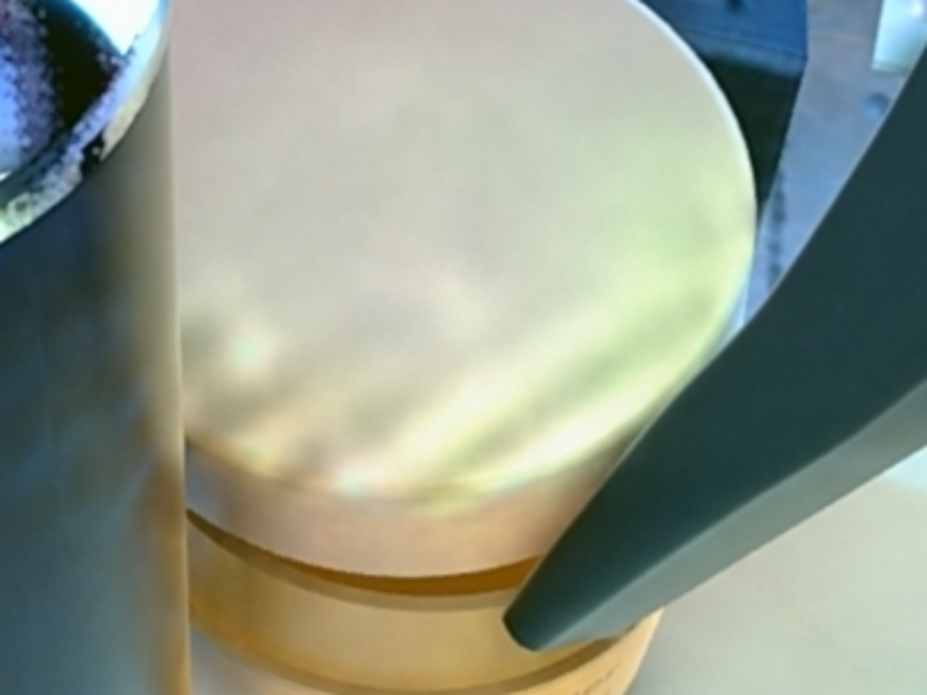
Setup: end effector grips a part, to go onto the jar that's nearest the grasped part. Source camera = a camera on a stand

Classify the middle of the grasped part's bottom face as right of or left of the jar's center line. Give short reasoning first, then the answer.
Lower end at (415, 286), jar at (417, 376)
Gap along the axis ≈ 11.7 mm
Pushed straight on, it lands at (408, 357)
Its miss has a component of 11.0 px left
Scale that way ≈ 8.92 px/mm
Offset = 11.0 / 8.92 = 1.2 mm
Answer: left

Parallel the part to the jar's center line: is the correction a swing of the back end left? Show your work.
Lower end at (415, 286)
10 mm back along its center line: (410, 231)
If it were straight, that would be at (422, 220)
The difference has a component of 10.2 px left
At about 9.62 px/mm, that's 10.2 / 9.62 = 1.1 mm
Its back end leans asin(1.1 / 10) = 6° that way, so its lower end points right
Answer: no

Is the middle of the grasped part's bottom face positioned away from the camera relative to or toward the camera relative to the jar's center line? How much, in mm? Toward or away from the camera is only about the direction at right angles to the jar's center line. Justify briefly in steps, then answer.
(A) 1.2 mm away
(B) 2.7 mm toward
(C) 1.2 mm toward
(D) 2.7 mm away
Lower end at (415, 286), jar at (417, 376)
Gap along the axis ≈ 11.7 mm
Pushed straight on, it lands at (408, 357)
Its miss has a component of 17.8 px away from the camera
Scale that way ≈ 6.62 px/mm
Offset = 17.8 / 6.62 = 2.7 mm
Answer: D

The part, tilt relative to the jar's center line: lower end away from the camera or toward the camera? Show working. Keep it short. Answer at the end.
If it were straight, the part would be seen about 44° from end-on
It's seen about 35° from end-on
Its back end leans 44 - 35 = 9° toward the camera, so its lower end points away from the camera
Answer: away

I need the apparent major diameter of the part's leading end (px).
665 px

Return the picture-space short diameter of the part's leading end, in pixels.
546 px

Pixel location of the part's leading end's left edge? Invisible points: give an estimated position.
(79, 261)

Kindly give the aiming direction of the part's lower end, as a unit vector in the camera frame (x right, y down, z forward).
[-0.11, 0.41, 0.90]

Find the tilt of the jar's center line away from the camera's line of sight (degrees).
41 degrees
